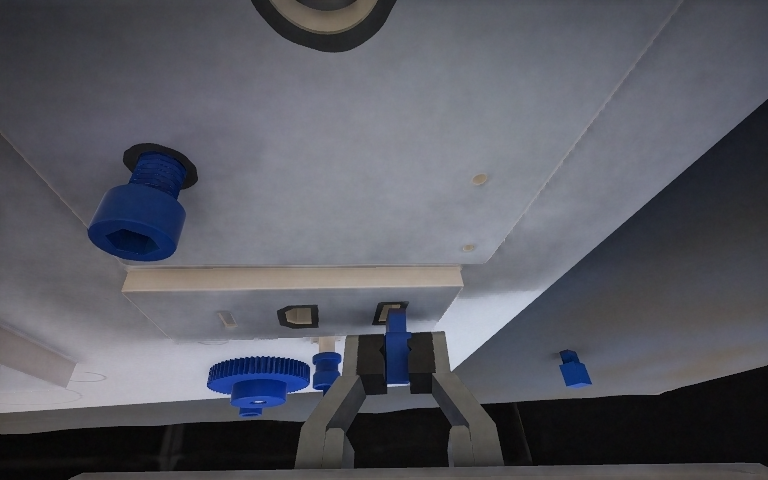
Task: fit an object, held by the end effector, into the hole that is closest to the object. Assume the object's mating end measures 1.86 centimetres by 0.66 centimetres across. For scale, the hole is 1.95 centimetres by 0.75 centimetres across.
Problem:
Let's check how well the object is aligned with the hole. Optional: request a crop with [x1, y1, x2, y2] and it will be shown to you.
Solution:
[330, 260, 480, 410]
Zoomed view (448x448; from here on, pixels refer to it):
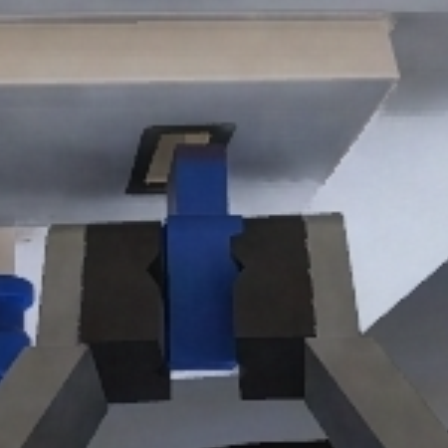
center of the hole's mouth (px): (177, 162)
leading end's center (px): (194, 165)
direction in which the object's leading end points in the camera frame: [-0.02, -0.87, 0.49]
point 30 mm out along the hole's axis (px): (201, 389)
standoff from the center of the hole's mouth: 1.6 mm
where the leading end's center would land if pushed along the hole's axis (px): (192, 154)
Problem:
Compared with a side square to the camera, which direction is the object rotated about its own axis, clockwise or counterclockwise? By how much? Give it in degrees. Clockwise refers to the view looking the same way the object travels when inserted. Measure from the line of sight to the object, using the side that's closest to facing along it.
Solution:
clockwise, 6 degrees
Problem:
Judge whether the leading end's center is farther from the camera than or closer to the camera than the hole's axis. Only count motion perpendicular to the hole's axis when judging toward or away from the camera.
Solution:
closer
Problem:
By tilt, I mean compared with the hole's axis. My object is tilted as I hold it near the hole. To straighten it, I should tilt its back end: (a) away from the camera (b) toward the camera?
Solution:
b
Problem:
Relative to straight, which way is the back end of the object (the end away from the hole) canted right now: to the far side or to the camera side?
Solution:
Far side
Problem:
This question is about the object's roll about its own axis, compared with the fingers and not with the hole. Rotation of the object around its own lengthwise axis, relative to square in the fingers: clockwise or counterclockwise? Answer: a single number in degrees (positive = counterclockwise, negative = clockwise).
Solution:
-9
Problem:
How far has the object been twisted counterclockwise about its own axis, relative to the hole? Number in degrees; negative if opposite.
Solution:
5
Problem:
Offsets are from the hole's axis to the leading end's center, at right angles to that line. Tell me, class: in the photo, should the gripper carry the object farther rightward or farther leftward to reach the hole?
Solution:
It should carry it farther leftward.
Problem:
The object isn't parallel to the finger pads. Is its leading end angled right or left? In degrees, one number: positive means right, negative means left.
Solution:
0
